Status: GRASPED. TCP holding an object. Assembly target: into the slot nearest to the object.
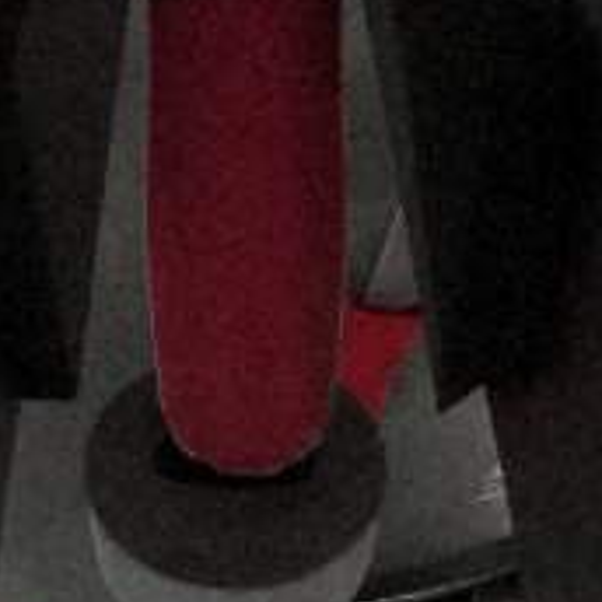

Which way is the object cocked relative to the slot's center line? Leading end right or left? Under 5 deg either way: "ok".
ok

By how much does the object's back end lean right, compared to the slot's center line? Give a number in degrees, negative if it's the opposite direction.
0

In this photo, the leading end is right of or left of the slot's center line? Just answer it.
Right

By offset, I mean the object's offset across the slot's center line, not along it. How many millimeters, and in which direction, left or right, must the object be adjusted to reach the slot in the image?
1.5 mm, left

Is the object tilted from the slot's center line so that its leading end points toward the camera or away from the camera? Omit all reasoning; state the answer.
Away

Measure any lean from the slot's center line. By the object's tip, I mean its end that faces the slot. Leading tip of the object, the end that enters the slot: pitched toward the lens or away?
Away

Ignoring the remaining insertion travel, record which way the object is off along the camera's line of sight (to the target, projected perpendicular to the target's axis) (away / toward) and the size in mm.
Toward, 2.7 mm

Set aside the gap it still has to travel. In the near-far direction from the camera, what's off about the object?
It's too near the camera.

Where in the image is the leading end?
(246, 459)

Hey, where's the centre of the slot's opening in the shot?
(235, 460)

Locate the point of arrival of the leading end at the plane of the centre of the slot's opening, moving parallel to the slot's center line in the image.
(246, 476)

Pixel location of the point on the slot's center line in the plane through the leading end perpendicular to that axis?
(235, 442)

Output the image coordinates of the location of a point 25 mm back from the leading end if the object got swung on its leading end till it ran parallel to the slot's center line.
(249, 337)
